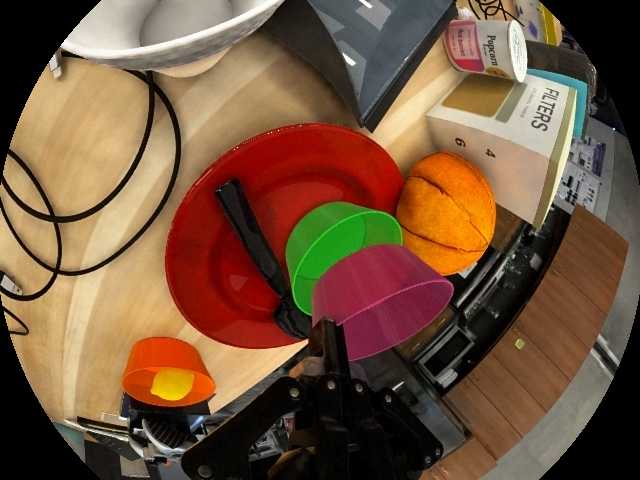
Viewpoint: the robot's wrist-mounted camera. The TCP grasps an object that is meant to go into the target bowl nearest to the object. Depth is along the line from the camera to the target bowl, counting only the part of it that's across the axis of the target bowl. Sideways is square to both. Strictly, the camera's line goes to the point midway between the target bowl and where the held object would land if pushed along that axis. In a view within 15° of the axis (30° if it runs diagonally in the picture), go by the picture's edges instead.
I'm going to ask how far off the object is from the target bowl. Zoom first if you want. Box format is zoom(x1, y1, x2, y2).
zoom(190, 140, 420, 370)
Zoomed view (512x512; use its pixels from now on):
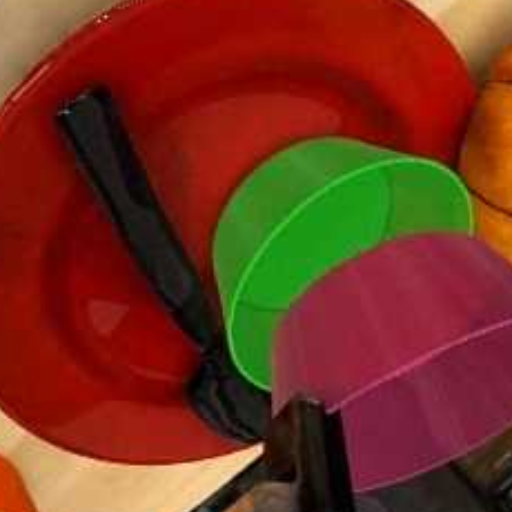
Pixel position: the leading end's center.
[388, 318]
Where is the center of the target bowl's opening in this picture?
[364, 291]
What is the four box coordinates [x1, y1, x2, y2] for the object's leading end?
[271, 227, 492, 384]
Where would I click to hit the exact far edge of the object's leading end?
[422, 355]
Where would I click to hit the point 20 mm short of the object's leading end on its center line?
[408, 359]
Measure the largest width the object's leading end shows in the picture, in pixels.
240
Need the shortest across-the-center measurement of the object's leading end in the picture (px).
124
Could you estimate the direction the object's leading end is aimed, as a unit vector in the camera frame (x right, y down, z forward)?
[-0.27, -0.65, 0.71]
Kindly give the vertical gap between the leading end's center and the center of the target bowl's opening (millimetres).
16
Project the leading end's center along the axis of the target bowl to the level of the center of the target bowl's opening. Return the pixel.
[365, 294]
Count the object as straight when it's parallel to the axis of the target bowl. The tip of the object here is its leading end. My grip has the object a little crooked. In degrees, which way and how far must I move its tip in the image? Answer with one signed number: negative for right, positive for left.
14°
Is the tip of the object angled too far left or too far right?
Too far right
